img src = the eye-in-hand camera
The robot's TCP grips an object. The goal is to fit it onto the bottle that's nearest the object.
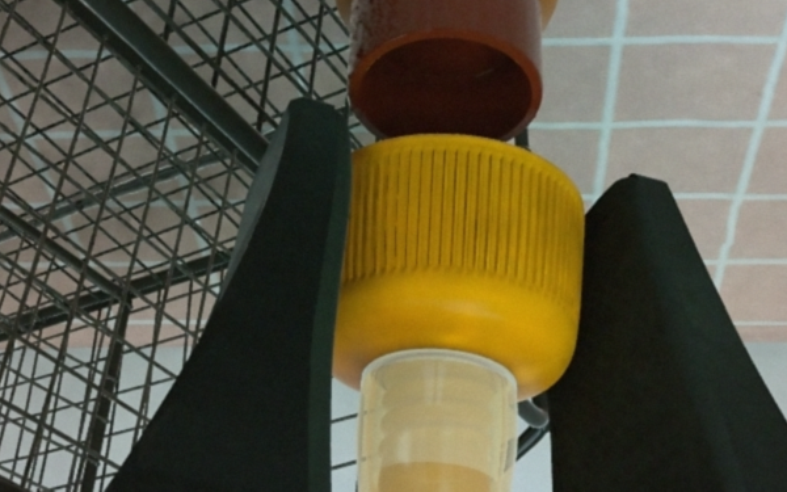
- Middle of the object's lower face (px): (447, 207)
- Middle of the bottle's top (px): (445, 97)
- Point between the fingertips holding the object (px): (453, 196)
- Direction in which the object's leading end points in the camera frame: [0.07, -0.80, 0.60]
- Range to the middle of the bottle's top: 14.3 cm
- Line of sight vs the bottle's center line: 49°
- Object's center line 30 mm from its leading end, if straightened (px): (447, 446)
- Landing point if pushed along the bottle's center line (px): (447, 127)
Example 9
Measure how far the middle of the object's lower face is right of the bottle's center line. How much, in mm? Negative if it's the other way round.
0
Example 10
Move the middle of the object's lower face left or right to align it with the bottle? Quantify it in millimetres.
0 mm
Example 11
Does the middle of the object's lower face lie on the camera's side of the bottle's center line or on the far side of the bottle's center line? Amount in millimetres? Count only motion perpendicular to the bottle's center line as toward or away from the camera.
Far side, 6 mm
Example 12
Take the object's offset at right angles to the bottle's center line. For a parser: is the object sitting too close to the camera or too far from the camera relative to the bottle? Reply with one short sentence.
It is too far from the camera.
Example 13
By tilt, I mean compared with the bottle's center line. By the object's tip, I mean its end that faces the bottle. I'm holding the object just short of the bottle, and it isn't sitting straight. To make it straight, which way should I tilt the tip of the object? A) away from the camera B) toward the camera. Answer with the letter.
A
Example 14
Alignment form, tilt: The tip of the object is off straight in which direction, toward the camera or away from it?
The tip is off straight by 5° toward the camera.
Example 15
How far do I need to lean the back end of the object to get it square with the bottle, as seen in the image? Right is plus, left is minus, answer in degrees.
2°
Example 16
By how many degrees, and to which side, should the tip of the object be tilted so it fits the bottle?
2° to the left
